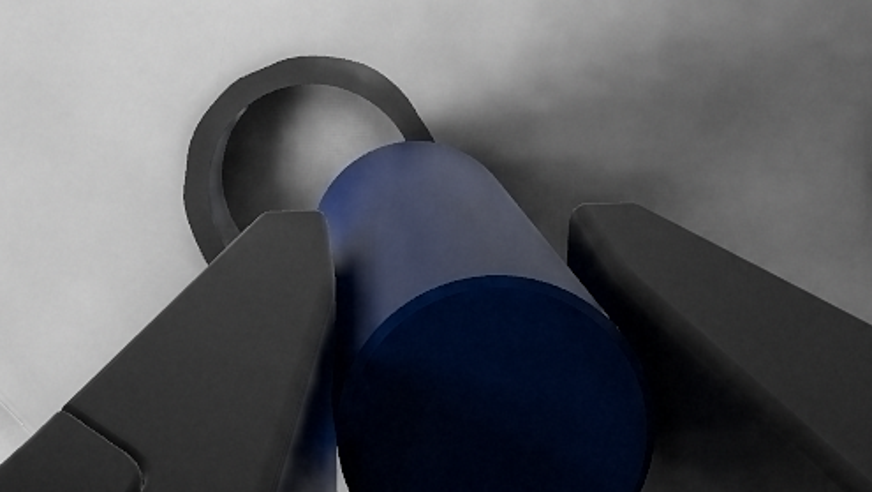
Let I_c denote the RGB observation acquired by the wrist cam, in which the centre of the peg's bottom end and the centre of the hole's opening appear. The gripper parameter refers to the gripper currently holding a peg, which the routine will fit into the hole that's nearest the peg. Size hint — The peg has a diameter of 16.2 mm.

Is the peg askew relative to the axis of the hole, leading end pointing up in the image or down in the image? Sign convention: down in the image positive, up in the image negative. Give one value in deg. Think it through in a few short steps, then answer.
Leading end at [414, 242]
30 mm back along its center line: [455, 339]
If it were straight, that would be at [387, 329]
The difference has a component of 8.2 px down in the image
At about 15.97 px/mm, that's 8.2 / 15.97 = 0.5 mm
Its rear end leans asin(0.5 / 30) = 1° that way, so its leading end points up in the image
=> -1
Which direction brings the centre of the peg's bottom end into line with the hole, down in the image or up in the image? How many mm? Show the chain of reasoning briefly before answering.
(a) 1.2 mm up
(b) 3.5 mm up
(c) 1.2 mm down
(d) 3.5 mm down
Leading end at [414, 242], hole at [311, 189]
Gap along the axis ≈ 2.8 mm
Pushed straight in, it lands at [416, 235]
Its miss has a component of 43.2 px down in the image
Scale that way ≈ 12.33 px/mm
Offset = 43.2 / 12.33 = 3.5 mm
=> b
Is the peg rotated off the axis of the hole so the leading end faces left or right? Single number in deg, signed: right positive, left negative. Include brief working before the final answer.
Leading end at [414, 242]
30 mm back along its center line: [455, 339]
If it were straight, that would be at [387, 329]
The difference has a component of 67.9 px right
At about 16.36 px/mm, that's 67.9 / 16.36 = 4.2 mm
Its rear end leans asin(4.2 / 30) = 8° that way, so its leading end points left
=> -8
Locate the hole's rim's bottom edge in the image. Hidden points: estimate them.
[311, 295]
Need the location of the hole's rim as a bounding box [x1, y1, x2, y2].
[208, 84, 417, 294]
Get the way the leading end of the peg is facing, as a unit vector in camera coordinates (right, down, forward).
[0.02, -0.13, 0.99]
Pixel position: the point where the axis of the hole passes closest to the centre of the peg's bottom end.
[308, 195]
